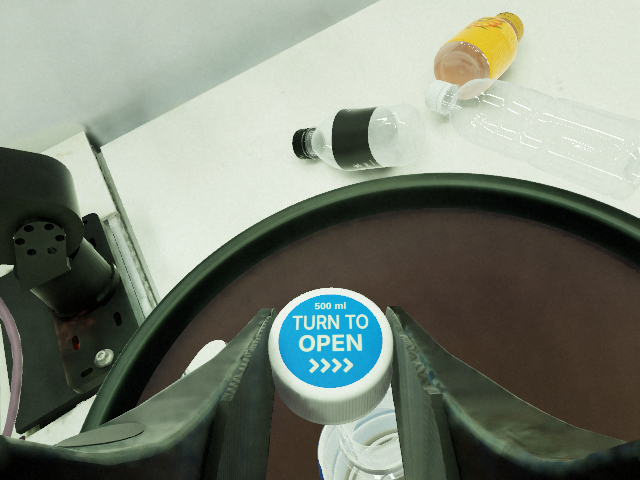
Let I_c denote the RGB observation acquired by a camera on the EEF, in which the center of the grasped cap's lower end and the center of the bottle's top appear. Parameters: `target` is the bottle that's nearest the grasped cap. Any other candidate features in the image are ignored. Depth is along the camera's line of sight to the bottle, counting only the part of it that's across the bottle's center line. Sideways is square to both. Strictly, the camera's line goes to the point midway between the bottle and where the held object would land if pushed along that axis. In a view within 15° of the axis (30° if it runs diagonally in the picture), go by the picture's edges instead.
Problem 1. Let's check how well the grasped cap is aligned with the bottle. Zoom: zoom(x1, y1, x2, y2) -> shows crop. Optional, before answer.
zoom(200, 230, 450, 480)
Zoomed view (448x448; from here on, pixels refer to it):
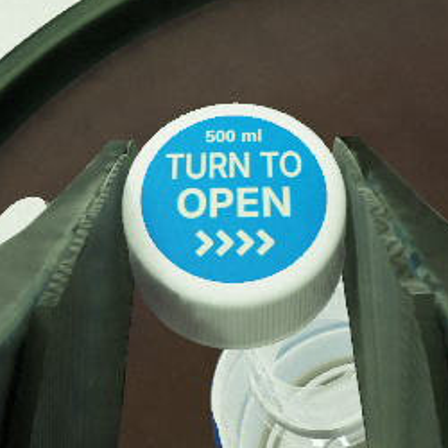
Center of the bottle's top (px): [307, 327]
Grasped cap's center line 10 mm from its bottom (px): [234, 211]
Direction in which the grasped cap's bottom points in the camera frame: [0.05, 0.62, 0.78]
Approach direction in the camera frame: [0.23, 0.60, 0.76]
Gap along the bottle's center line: 51 mm
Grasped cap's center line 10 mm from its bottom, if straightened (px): [221, 212]
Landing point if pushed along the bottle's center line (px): [295, 359]
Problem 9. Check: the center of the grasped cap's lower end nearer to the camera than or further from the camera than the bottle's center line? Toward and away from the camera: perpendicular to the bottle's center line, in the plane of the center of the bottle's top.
Nearer
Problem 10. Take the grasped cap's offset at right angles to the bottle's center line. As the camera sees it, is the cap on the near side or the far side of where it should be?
the near side
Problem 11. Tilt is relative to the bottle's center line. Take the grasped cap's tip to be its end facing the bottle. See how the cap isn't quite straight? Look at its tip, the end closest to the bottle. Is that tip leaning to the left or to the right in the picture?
Left
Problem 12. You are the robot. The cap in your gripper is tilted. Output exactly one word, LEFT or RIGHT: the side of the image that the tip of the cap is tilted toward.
LEFT
